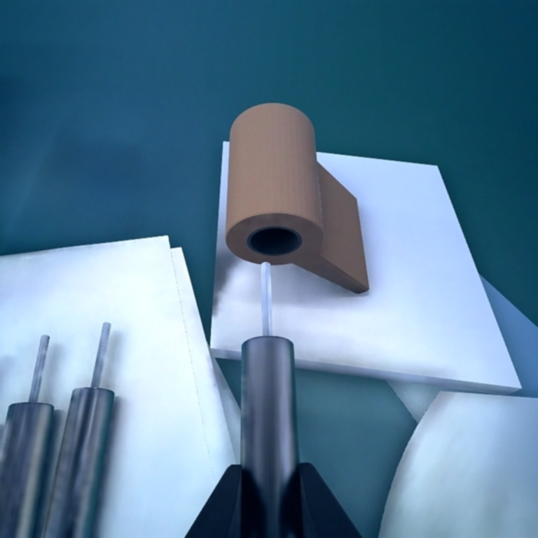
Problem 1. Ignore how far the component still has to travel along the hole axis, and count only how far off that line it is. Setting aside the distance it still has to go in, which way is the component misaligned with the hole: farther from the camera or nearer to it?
Nearer
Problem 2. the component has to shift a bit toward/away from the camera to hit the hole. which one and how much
away, 5.0 mm
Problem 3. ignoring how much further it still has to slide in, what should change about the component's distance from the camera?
make it farther
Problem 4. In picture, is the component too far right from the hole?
No
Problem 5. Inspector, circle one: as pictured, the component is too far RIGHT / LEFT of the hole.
Left
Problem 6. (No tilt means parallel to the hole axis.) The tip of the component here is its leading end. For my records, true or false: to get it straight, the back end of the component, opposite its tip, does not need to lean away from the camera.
False
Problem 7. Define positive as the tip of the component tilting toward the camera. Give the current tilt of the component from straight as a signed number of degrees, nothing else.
-2
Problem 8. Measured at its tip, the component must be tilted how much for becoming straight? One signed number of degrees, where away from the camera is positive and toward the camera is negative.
-2°
